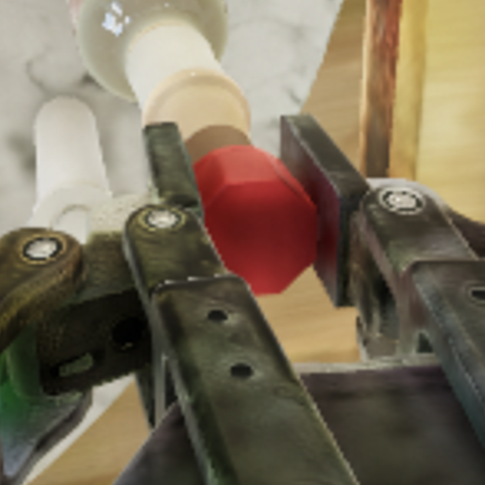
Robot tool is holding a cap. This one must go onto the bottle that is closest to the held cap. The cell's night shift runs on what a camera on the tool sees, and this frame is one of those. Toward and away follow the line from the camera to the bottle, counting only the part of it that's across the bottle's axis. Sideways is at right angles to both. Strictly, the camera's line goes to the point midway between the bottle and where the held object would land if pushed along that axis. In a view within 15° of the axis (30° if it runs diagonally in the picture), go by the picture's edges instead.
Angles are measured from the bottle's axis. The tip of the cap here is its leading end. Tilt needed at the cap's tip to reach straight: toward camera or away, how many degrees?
Toward, 5°
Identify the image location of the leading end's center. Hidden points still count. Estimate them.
(236, 201)
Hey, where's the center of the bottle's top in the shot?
(216, 160)
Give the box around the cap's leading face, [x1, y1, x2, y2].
[176, 144, 296, 256]
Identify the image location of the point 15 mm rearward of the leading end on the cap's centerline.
(255, 240)
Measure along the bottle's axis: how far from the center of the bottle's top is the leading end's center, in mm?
19.1 mm
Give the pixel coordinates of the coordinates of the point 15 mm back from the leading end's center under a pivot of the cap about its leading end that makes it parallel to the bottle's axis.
(258, 246)
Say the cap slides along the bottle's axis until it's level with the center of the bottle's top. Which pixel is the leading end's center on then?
(214, 154)
